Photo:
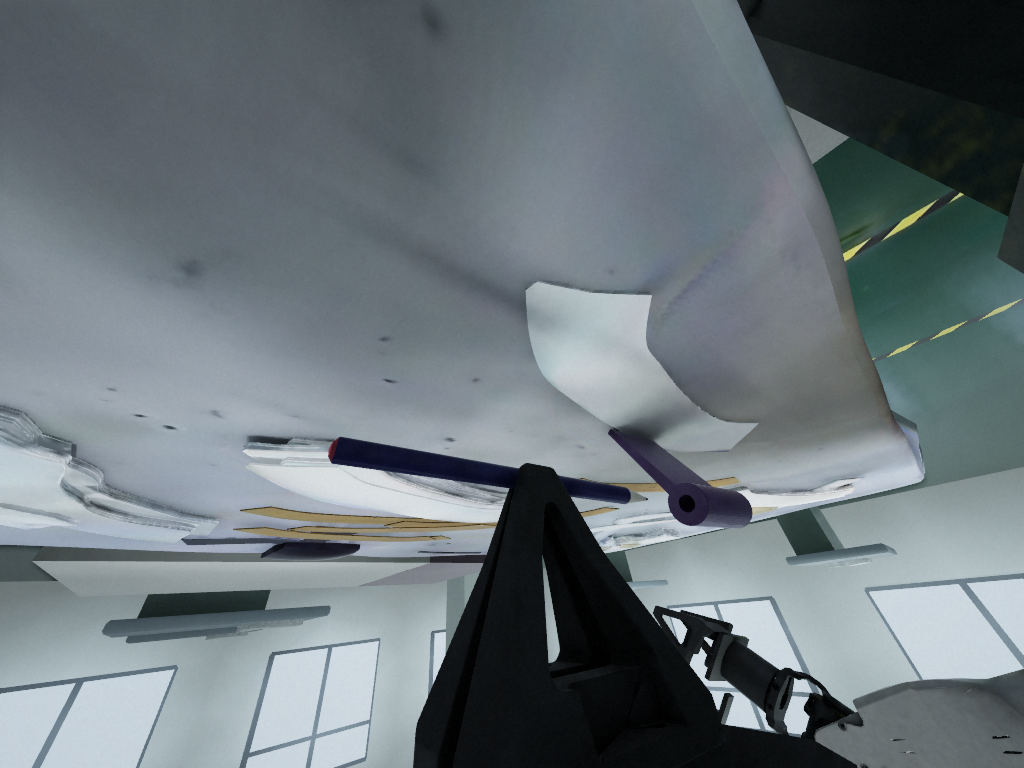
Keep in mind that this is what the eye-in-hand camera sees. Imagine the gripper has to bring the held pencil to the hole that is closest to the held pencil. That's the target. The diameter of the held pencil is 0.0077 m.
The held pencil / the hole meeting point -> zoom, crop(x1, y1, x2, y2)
crop(590, 450, 720, 580)
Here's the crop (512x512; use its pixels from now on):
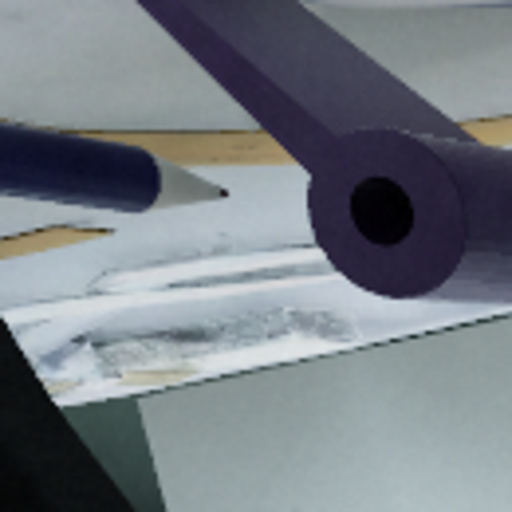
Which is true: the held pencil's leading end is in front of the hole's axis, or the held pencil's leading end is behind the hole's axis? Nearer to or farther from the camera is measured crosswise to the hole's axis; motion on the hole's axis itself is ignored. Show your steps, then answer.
Leading end at (228, 194), hole at (381, 210)
Gap along the axis ≈ 28.9 mm
Pushed straight in, it lands at (364, 209)
Its miss has a component of 16.6 px away from the viewer
Scale that way ≈ 7.28 px/mm
Offset = 16.6 / 7.28 = 2.3 mm
=> Behind
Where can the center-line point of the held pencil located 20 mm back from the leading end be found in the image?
(120, 177)
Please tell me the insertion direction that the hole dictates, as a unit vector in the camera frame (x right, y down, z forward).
[0.84, 0.25, 0.48]
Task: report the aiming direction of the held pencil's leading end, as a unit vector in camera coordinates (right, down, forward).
[0.84, 0.27, 0.48]
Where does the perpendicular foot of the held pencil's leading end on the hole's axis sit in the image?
(244, 195)
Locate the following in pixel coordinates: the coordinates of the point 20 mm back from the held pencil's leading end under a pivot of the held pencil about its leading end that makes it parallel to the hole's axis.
(119, 181)
